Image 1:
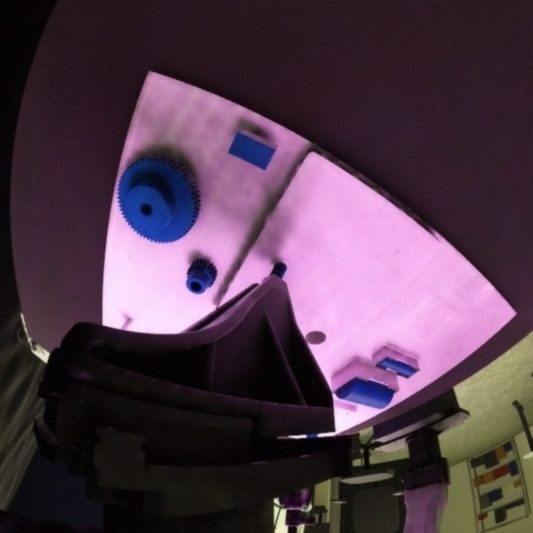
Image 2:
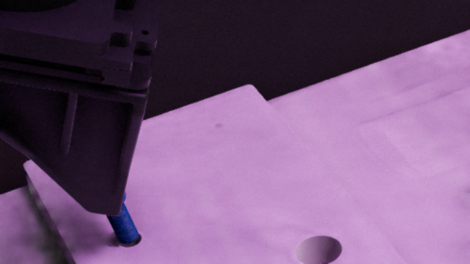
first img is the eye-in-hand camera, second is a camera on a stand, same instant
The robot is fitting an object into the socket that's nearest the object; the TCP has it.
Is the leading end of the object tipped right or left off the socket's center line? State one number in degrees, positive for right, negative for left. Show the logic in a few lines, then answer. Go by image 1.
Leading end at x=280, y=268
10 mm back along its center line: x=276, y=276
If it were straight, that would be at x=278, y=277
The difference has a component of 2.7 px left
At about 1.6 px/mm, that's 2.7 / 1.6 = 1.7 mm
Its rear end leans asin(1.7 / 10) = 10° that way, so its leading end points right
=> +10
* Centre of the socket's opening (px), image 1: x=280, y=267
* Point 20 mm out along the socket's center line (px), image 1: x=277, y=286
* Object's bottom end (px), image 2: x=128, y=237
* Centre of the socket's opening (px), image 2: x=129, y=239
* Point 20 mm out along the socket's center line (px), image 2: x=120, y=198
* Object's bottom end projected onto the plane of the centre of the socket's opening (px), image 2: x=129, y=239
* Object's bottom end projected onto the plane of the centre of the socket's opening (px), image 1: x=280, y=267
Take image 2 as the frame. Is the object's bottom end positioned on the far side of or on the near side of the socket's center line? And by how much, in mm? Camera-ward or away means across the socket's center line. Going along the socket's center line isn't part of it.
0.2 mm to the far side
